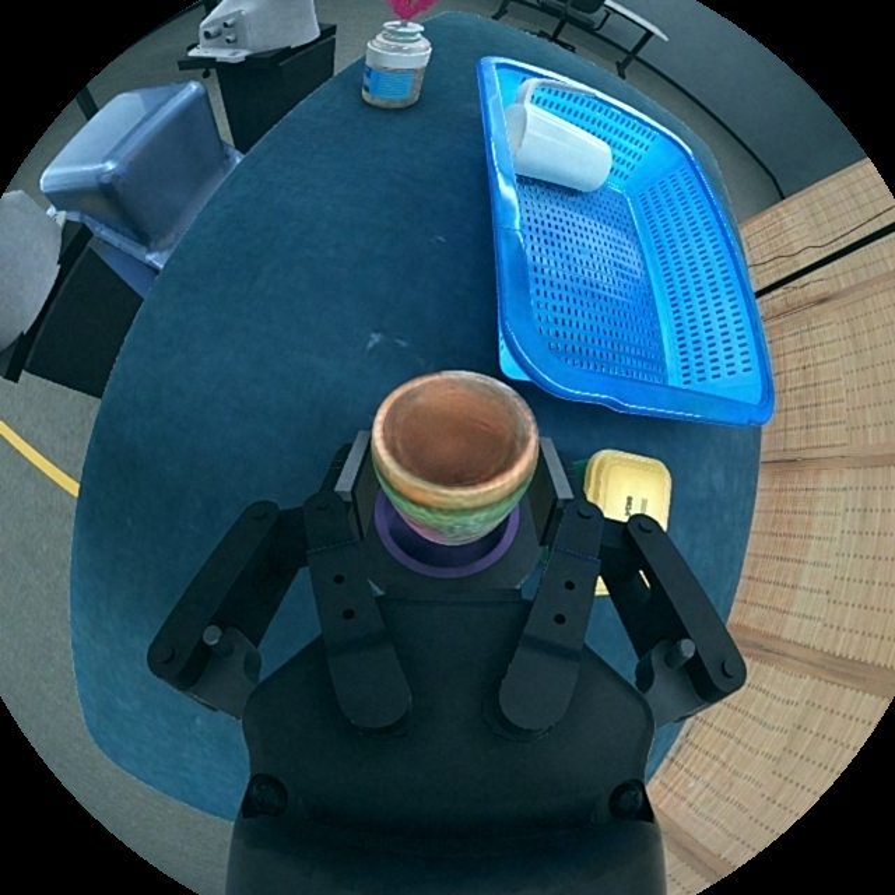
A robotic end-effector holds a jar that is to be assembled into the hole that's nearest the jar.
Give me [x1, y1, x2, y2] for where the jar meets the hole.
[390, 340, 660, 610]
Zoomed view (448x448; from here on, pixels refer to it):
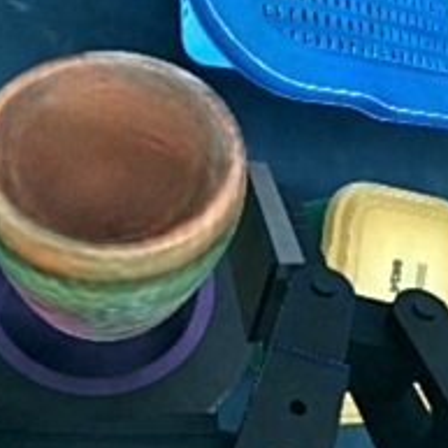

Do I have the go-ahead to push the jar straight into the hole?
Not yet. Tilt the jar's rear end 2° toward the viewer, pivoting on its leading end. Move the jar 2 mm to the left. Then push it straight in.
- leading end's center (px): (103, 267)
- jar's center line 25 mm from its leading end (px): (105, 215)
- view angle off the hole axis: 27°
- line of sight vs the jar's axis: 30°
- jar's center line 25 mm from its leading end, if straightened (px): (107, 218)
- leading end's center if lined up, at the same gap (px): (94, 266)
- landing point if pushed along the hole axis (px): (102, 279)
